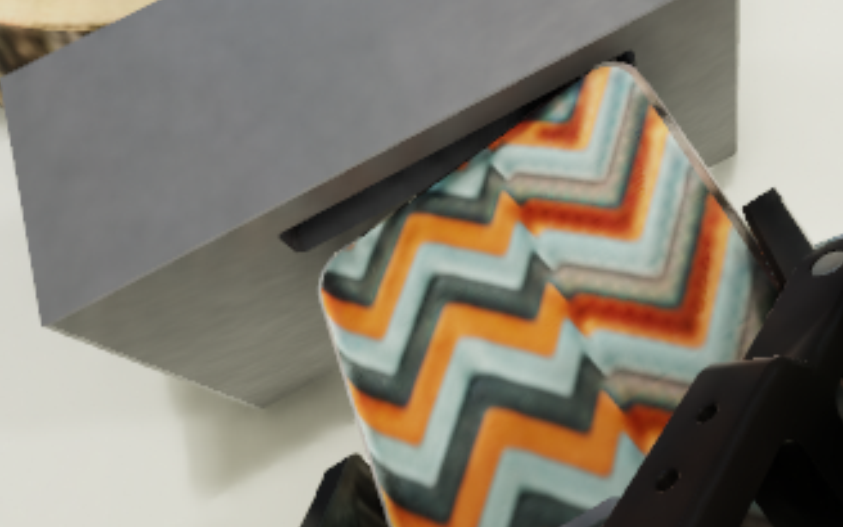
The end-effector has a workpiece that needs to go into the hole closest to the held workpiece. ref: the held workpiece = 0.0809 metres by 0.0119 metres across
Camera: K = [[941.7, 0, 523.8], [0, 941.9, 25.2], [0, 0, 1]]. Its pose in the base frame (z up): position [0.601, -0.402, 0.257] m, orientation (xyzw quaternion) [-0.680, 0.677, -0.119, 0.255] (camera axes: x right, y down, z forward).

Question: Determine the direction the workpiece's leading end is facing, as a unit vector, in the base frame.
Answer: [0.87, 0.48, -0.13]
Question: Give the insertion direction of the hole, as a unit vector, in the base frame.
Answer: [0.88, 0.48, 0.00]
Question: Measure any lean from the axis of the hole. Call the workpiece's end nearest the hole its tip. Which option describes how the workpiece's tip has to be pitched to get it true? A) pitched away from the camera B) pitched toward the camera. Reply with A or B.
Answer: B
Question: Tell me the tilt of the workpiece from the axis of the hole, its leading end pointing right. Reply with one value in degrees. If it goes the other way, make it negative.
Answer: 0
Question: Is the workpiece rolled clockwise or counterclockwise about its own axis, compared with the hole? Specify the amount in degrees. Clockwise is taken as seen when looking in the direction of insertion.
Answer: Counterclockwise, 14°
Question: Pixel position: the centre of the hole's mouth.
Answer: (464, 152)
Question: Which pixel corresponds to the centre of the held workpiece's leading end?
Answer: (473, 169)
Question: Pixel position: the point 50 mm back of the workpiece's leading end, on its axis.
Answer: (576, 384)
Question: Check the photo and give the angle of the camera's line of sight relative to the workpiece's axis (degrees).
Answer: 57°
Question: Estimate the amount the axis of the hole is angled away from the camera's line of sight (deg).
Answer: 63°
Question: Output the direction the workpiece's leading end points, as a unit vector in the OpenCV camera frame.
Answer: [-0.40, -0.66, 0.64]
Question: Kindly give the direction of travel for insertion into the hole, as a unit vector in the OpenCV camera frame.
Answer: [-0.43, -0.73, 0.53]
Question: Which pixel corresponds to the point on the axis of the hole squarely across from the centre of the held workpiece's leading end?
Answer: (470, 164)
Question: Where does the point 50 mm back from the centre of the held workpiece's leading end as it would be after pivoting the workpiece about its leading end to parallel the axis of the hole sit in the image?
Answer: (582, 393)
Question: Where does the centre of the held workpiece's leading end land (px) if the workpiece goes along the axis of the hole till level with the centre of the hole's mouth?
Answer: (467, 158)
